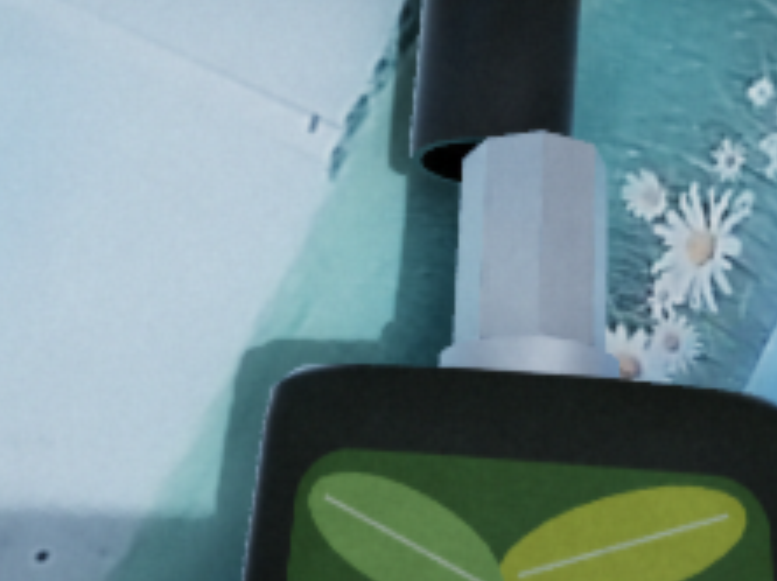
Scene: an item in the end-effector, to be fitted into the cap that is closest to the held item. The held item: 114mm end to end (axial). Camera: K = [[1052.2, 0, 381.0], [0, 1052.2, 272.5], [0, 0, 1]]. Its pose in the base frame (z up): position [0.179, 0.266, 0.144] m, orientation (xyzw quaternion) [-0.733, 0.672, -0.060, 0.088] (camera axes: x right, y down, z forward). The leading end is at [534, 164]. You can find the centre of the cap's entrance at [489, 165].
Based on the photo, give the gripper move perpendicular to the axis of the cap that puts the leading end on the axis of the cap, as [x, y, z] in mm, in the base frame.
[0.0, 4.6, -14.0]

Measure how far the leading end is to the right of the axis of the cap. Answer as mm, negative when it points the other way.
5.5

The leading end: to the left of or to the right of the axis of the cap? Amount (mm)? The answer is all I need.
right, 5.5 mm

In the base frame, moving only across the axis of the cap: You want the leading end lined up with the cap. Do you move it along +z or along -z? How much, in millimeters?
-z, 14.0 mm

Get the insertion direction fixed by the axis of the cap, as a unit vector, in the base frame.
[1.00, 0.00, 0.00]

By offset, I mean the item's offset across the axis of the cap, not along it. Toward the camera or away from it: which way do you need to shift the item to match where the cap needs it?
Away

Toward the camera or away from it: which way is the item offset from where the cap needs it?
Toward

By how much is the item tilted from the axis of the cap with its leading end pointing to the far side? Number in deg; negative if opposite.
8

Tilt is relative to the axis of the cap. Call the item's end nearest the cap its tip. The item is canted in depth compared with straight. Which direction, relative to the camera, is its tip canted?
Away from the camera

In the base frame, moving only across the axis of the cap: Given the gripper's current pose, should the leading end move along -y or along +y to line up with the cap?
+y

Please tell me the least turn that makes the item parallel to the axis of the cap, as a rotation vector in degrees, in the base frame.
[0, -8, -1]

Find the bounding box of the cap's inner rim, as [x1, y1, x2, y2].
[420, 141, 559, 186]

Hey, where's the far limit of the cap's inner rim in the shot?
[489, 185]

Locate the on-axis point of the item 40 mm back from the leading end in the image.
[523, 511]

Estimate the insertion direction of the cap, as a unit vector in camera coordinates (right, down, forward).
[0.09, -0.97, 0.21]

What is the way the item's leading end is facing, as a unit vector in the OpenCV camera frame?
[0.08, -0.94, 0.33]

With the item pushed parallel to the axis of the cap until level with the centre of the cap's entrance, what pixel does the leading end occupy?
[536, 131]

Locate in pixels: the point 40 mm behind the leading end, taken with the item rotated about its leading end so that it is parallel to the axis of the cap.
[512, 513]
